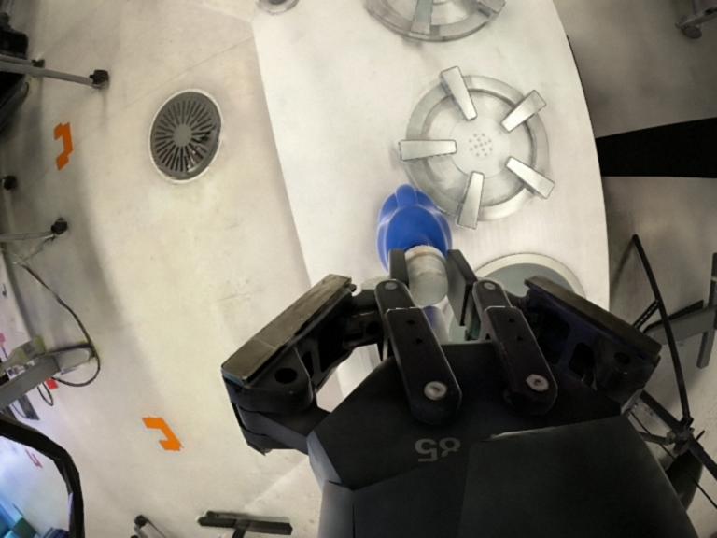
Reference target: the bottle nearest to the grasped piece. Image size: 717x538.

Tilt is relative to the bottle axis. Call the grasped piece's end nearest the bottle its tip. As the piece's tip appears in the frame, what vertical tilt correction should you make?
Tip tilted down
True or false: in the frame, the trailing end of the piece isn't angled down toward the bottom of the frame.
False
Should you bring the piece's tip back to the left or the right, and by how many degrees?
The right, 4°
